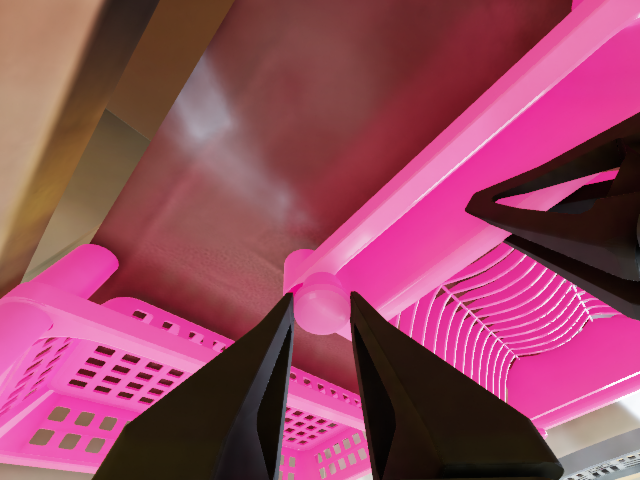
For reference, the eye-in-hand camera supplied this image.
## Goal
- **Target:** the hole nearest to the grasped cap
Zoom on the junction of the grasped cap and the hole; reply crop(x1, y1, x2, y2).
crop(250, 220, 390, 360)
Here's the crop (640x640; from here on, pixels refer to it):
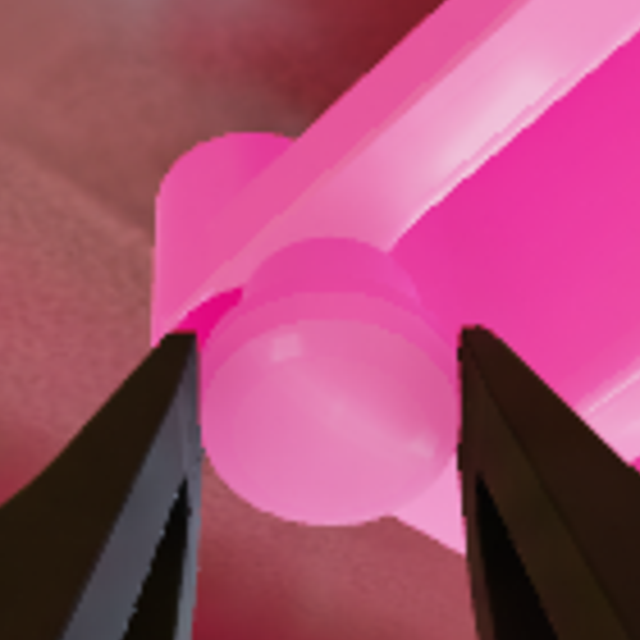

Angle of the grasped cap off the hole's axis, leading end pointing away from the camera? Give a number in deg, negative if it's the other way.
9

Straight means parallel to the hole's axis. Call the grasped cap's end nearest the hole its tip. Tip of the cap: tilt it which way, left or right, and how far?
6° to the left

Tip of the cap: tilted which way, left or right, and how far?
6° to the right

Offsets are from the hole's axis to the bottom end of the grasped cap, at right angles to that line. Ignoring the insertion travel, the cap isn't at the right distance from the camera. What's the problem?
It's too close to the camera.

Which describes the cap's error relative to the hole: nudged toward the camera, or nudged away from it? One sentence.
It's nudged toward the camera.
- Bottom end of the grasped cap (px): (329, 315)
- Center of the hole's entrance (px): (260, 353)
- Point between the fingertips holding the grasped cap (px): (328, 374)
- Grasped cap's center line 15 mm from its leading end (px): (329, 395)
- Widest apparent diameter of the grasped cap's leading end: 182 px
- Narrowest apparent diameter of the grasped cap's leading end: 151 px
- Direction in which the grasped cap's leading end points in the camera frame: [0.01, -0.39, 0.92]
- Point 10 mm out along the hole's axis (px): (265, 412)
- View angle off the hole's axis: 45°
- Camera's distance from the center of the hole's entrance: 14.5 cm
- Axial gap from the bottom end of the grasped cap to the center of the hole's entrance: 5.6 mm
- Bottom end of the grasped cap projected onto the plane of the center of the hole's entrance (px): (324, 284)
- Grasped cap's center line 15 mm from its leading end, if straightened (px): (345, 410)
